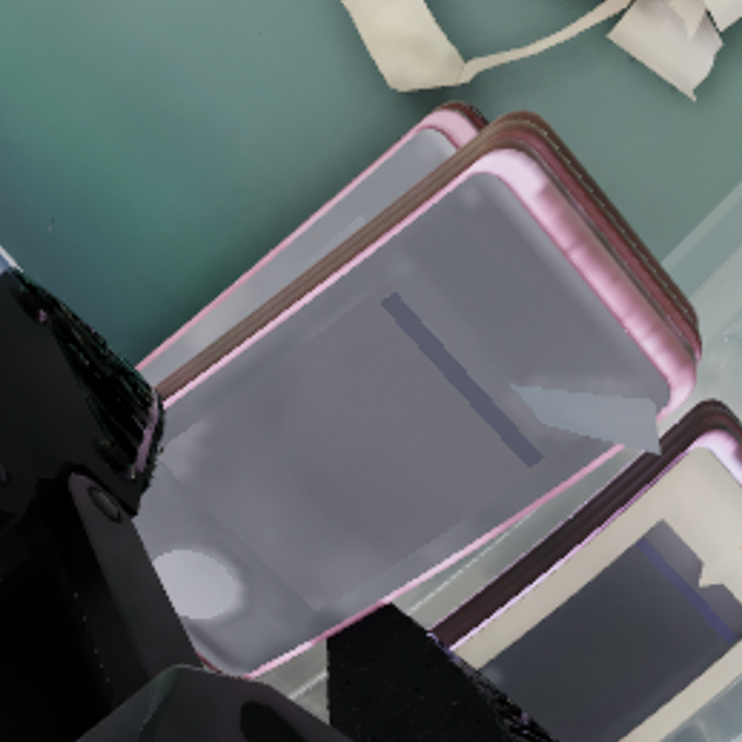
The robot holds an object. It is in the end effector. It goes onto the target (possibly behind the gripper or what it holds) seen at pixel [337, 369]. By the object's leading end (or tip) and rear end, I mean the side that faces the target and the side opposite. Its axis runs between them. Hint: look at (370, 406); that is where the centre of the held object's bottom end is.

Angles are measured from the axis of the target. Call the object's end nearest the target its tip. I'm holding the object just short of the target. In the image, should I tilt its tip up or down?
Down

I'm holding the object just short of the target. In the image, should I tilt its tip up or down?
Down

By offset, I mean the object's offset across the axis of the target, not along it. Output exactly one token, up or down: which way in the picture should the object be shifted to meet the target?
up

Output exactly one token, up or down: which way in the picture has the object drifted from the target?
down

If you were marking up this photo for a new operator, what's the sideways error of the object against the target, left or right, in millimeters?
Right, 7 mm
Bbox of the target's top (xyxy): [61, 98, 622, 612]
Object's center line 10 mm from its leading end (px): (368, 433)
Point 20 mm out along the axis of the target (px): (332, 388)
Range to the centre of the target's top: 18.5 cm
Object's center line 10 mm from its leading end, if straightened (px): (370, 418)
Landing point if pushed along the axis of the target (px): (371, 384)
